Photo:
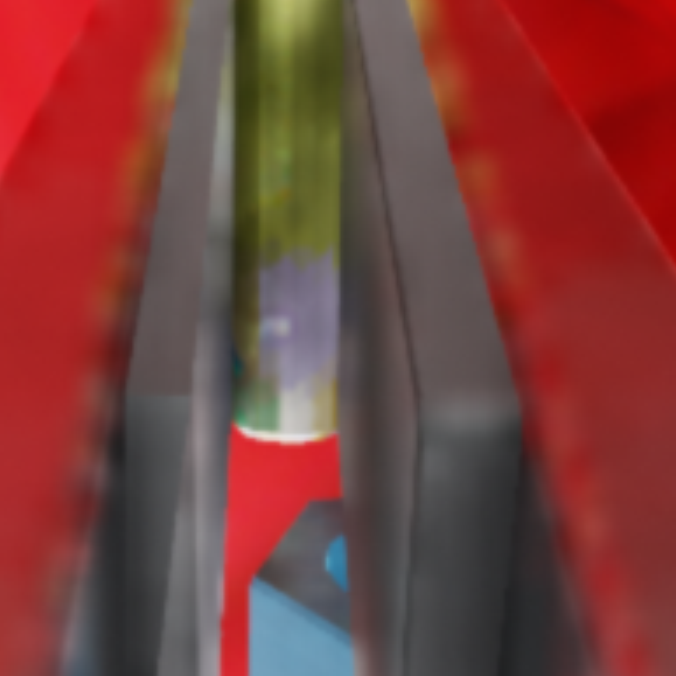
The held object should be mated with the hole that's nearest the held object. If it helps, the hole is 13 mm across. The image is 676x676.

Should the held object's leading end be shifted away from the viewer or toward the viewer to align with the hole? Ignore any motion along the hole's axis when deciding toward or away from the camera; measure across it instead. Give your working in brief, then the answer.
Leading end at [288, 430], hole at [431, 564]
Gap along the axis ≈ 5.5 mm
Pushed straight in, it lands at [286, 507]
Its miss has a component of 47.6 px away from the viewer
Scale that way ≈ 7.37 px/mm
Offset = 47.6 / 7.37 = 6.5 mm
So: toward
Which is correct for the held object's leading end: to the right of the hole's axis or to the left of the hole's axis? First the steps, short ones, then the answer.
Leading end at [288, 430], hole at [431, 564]
Gap along the axis ≈ 5.5 mm
Pushed straight in, it lands at [286, 507]
Its miss has a component of 147.5 px to the left
Scale that way ≈ 15.87 px/mm
Offset = 147.5 / 15.87 = 9.3 mm
So: left
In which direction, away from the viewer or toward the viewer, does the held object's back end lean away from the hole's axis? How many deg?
9 degrees away
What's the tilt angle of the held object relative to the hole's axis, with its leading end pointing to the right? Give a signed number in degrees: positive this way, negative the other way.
1
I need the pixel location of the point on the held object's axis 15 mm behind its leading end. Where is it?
[290, 200]
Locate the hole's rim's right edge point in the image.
[541, 572]
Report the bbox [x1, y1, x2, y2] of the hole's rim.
[327, 516, 539, 620]
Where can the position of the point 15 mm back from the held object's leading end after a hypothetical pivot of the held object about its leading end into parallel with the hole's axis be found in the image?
[294, 207]
